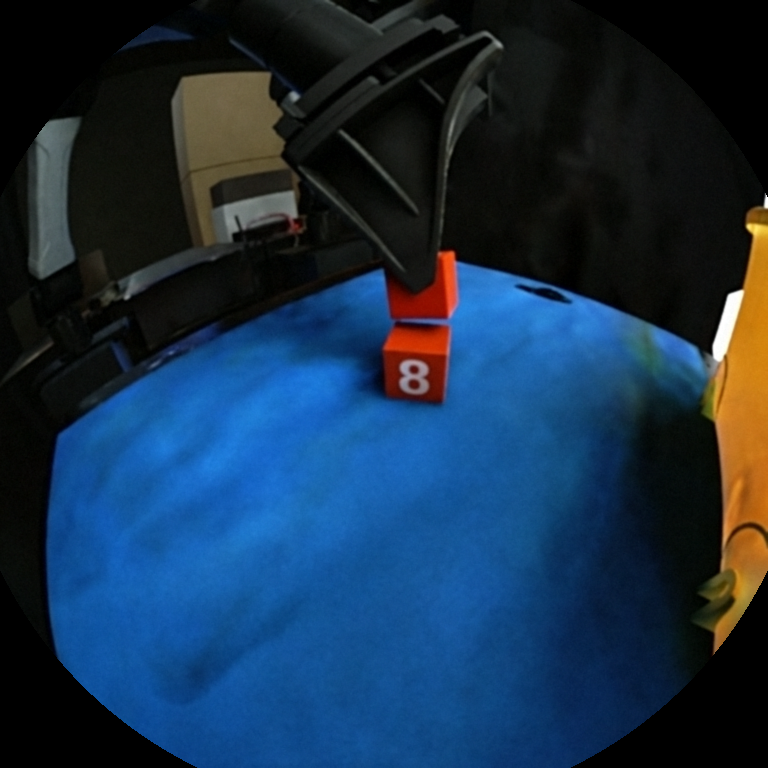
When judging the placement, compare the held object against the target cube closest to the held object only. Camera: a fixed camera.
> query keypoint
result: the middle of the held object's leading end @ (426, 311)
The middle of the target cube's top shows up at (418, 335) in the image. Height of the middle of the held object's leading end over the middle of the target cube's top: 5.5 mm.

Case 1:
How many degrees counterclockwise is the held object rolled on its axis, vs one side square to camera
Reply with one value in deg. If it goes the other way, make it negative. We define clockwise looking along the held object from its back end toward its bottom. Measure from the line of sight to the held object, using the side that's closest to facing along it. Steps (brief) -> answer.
Across its bottom, its midline runs from (399, 311) to (453, 311)
Square to the camera, that would run from (398, 313) to (454, 309)
So it's rolled about 16° clockwise
Answer: -16

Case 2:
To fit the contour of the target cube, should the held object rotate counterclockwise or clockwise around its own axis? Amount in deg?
7° counterclockwise

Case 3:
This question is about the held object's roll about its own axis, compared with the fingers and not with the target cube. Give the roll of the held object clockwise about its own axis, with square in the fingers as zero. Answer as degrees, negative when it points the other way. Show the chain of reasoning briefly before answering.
Across its bottom, its midline runs from (399, 311) to (453, 311)
Square in the fingers, that would run from (398, 313) to (454, 309)
So it's rolled about 10° clockwise
Answer: 10

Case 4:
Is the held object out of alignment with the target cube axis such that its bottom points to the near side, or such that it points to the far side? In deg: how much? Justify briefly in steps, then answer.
If it were straight, the held object would be seen about 66° from end-on
It's seen about 74° from end-on
Its back end leans 74 - 66 = 8° to the far side, so its bottom points to the near side
Answer: 8° to the near side

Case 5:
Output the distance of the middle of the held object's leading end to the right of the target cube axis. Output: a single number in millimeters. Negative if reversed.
3.6

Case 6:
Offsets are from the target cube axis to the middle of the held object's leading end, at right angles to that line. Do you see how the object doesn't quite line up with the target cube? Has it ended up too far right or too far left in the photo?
It's ended up too far right.

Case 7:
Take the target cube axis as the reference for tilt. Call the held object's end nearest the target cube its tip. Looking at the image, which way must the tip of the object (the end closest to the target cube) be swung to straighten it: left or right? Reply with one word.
left

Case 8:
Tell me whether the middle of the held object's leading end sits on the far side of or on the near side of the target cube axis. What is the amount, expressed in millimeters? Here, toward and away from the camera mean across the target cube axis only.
16.8 mm to the far side

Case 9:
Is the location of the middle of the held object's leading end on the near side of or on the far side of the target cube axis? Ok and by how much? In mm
16.8 mm to the far side
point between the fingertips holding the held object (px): (427, 281)
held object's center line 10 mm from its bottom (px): (424, 292)
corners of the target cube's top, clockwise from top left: (394, 320), (450, 324), (447, 353), (381, 348)
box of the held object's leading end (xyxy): [389, 303, 458, 320]
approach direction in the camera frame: [0.06, 0.79, 0.61]
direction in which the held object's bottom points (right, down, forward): [0.14, 0.86, 0.48]
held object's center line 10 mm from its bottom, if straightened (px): (426, 293)
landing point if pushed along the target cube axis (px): (426, 320)
